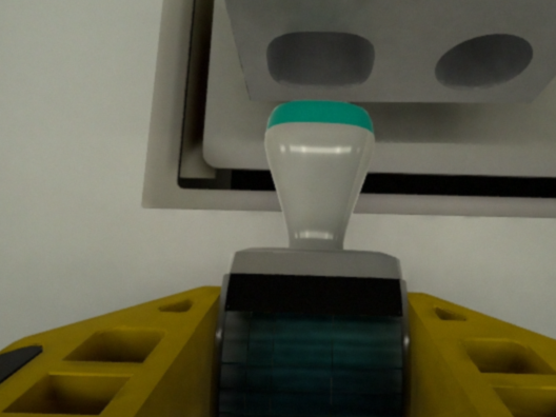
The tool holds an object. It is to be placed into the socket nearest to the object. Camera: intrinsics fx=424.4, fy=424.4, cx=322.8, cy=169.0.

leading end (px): (320, 115)
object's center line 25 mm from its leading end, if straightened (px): (320, 205)
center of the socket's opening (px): (320, 63)

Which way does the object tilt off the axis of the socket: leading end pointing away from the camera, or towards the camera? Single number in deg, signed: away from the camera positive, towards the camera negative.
+1

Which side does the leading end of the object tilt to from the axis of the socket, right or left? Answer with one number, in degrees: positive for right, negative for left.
+2

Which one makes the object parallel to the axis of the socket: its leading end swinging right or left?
left

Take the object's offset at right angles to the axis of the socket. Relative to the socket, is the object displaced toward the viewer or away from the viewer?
Toward the viewer

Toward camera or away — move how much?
2 mm away from the camera.
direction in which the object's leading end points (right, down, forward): [0.03, -0.92, 0.40]
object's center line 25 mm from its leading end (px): (317, 205)
